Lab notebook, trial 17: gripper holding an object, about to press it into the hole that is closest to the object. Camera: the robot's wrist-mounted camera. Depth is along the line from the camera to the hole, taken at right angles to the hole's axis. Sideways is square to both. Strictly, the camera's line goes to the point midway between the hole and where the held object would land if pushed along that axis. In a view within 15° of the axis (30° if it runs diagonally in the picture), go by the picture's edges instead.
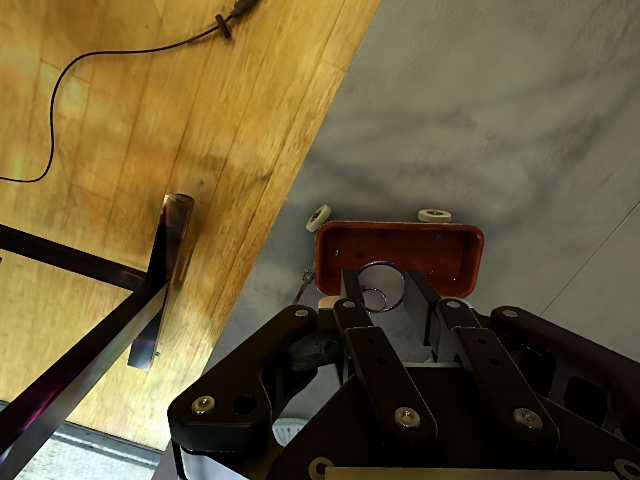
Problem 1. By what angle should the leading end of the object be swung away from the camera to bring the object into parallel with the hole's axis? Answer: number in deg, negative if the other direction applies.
2

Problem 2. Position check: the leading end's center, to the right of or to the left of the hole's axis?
left

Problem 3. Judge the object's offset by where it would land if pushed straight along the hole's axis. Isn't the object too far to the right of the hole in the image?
No
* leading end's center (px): (376, 286)
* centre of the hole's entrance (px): (398, 262)
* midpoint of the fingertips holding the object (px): (378, 285)
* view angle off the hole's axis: 27°
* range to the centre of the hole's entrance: 20.2 cm
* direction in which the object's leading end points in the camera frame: [0.00, -0.38, 0.93]
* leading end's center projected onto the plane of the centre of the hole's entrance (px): (369, 264)
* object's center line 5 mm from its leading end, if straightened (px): (378, 291)
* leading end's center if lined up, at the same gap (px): (409, 284)
